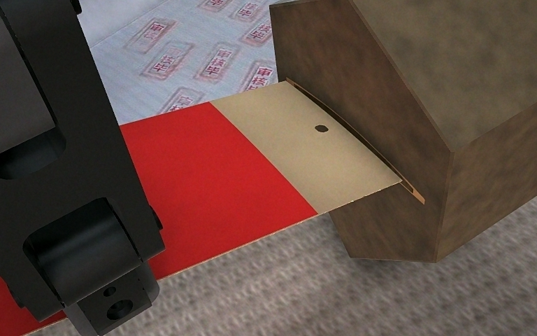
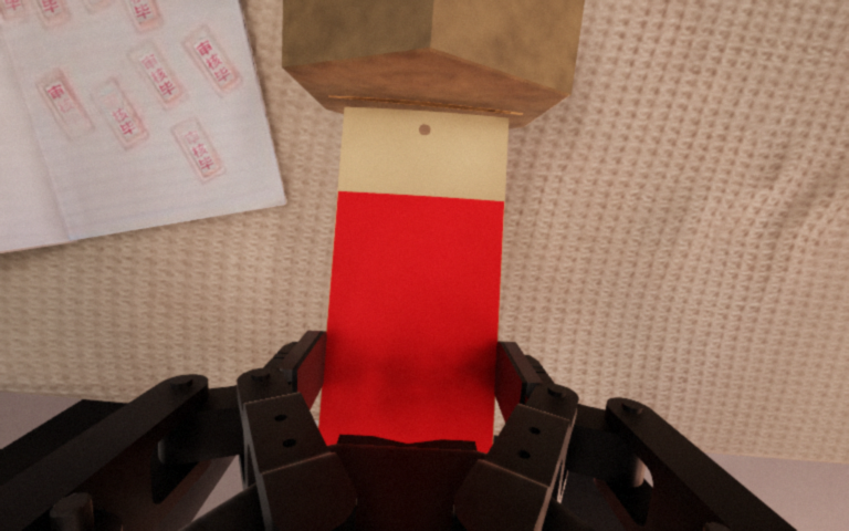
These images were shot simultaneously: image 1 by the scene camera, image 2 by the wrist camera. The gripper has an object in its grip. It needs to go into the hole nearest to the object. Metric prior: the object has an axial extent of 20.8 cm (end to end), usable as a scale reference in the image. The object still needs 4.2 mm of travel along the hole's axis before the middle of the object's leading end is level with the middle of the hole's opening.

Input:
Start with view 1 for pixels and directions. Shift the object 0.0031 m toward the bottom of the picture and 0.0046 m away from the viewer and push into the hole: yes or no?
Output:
No. Tilt the object's rear end 8.3° toward the bottom of the picture and 11.4° away from the viewer, pivoting on its leading end. Then make that move, and push it straight in.
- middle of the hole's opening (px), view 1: (347, 129)
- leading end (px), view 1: (339, 124)
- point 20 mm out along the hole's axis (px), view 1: (305, 153)
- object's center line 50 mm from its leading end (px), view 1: (223, 163)
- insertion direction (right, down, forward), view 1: [0.84, -0.46, 0.30]
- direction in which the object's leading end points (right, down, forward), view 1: [0.83, -0.29, 0.47]
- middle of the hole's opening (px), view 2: (426, 104)
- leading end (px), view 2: (427, 111)
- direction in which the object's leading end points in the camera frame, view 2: [0.06, -1.00, 0.07]
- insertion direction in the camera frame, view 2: [0.08, -0.98, -0.17]
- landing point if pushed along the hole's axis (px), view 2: (428, 100)
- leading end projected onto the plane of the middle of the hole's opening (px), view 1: (348, 119)
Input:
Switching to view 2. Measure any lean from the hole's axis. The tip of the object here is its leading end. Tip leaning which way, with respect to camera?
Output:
Away from the camera.
